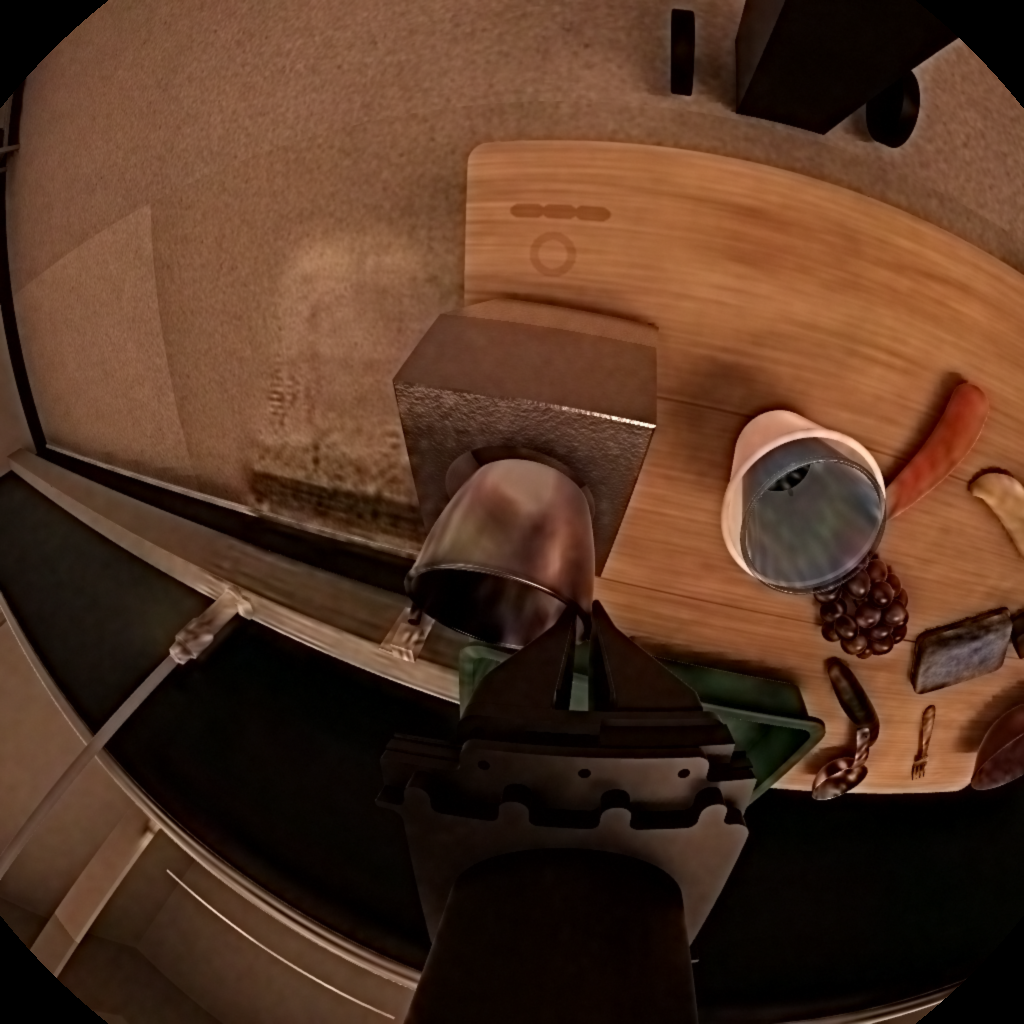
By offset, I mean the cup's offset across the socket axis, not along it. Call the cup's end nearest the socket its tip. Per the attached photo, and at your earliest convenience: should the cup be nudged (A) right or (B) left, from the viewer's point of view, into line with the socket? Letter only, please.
B
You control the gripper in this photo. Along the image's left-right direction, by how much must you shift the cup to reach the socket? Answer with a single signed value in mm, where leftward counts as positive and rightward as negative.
+4.0 mm
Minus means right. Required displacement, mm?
4.0 mm
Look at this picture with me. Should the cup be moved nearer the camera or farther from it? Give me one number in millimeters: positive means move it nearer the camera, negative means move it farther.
-11.4 mm
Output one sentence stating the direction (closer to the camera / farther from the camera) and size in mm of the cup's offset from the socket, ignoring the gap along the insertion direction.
The cup is 11.4 mm closer to the camera.
